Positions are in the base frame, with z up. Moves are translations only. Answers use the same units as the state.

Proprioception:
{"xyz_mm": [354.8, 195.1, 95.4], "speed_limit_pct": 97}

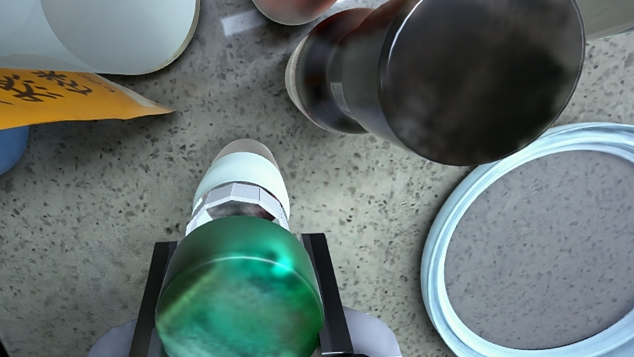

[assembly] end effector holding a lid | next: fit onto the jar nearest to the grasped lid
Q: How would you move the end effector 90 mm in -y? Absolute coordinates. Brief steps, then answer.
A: Now at [354.8, 195.1, 95.4]
Move by [0.0, -90.0, 0.0]
x: 354.8 + 0.0 = 354.8
y: 195.1 - 90.0 = 105.1
z: 95.4 + 0.0 = 95.4
Answer: [354.8, 105.1, 95.4]
